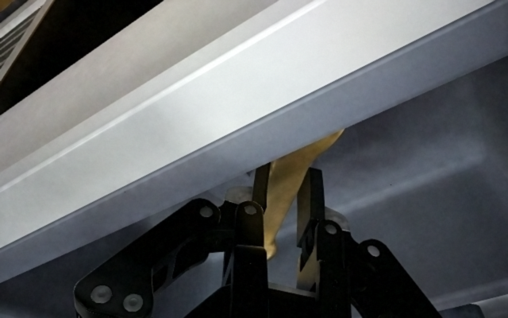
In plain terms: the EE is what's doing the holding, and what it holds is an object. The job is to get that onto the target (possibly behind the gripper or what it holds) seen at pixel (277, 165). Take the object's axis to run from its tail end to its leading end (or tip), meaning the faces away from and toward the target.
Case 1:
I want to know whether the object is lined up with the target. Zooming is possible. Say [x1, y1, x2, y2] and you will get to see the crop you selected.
[120, 0, 430, 310]
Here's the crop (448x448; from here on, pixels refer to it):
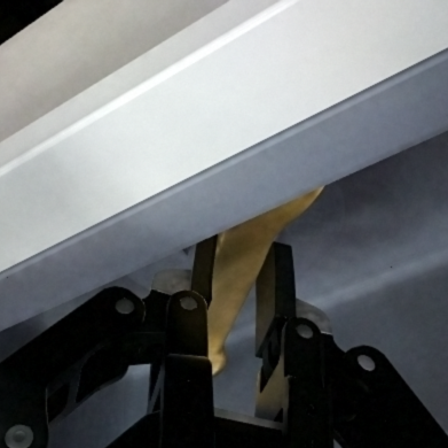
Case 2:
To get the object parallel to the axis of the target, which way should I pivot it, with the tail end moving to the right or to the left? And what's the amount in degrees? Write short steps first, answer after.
Leading end at [228, 257]
10 mm back along its center line: [234, 276]
If it were straight, that would be at [232, 277]
The difference has a component of 2.2 px to the right
At about 2.66 px/mm, that's 2.2 / 2.66 = 0.8 mm
Its tail end leans asin(0.8 / 10) = 5° that way, so its leading end points to the left
So: 5° left
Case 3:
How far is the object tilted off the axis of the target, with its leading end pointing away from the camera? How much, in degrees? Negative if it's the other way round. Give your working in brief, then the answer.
Leading end at [228, 257]
10 mm back along its center line: [234, 276]
If it were straight, that would be at [232, 277]
The difference has a component of 0.6 px nearer to the camera
At about 1.56 px/mm, that's 0.6 / 1.56 = 0.4 mm
Its tail end leans asin(0.4 / 10) = 2° that way, so its leading end points further from the camera
So: 2
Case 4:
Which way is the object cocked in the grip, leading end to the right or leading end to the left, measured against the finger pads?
left
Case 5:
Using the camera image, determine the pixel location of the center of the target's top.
[227, 239]
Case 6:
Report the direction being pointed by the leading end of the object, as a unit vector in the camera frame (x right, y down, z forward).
[-0.16, -0.70, 0.70]
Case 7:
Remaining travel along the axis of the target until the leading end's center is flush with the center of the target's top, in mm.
8.5 mm
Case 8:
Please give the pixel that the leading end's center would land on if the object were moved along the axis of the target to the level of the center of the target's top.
[226, 240]
